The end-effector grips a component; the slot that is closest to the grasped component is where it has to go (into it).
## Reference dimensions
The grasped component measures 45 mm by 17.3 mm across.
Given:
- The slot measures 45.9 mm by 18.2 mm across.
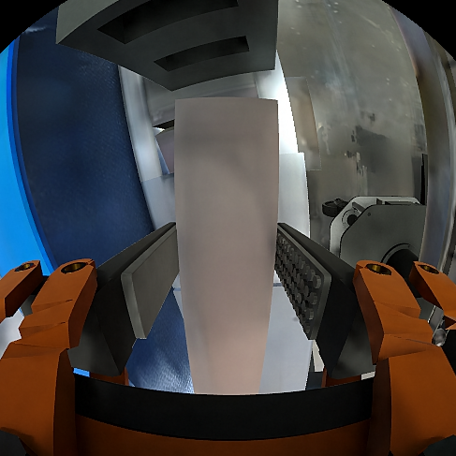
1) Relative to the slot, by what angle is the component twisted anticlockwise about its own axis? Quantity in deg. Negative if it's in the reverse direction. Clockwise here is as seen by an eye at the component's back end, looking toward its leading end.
-11
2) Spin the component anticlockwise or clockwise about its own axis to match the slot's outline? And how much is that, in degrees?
11° anticlockwise
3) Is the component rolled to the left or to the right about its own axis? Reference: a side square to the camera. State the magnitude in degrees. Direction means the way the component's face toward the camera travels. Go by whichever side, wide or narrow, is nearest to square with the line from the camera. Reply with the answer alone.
0°
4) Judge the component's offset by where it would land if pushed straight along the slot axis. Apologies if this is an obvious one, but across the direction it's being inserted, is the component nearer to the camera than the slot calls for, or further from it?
nearer
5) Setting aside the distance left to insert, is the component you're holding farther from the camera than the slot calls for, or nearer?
Nearer
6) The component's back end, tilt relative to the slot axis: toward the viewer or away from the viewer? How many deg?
8° toward
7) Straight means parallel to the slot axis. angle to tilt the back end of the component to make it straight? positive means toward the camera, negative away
-8°
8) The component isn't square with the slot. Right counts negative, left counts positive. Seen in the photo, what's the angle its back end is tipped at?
9°
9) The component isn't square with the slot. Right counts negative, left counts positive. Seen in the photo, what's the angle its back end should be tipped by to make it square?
-9°
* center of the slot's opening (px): (202, 53)
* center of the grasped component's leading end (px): (226, 104)
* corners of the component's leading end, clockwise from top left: (175, 99), (277, 99), (270, 112), (182, 112)
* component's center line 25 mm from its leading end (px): (226, 151)
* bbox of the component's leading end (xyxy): [175, 99, 277, 112]
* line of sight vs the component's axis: 66°
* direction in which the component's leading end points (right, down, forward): [0.00, -0.94, -0.34]
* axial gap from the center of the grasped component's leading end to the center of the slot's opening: 33 mm
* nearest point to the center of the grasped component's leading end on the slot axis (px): (213, 107)
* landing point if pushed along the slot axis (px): (214, 49)
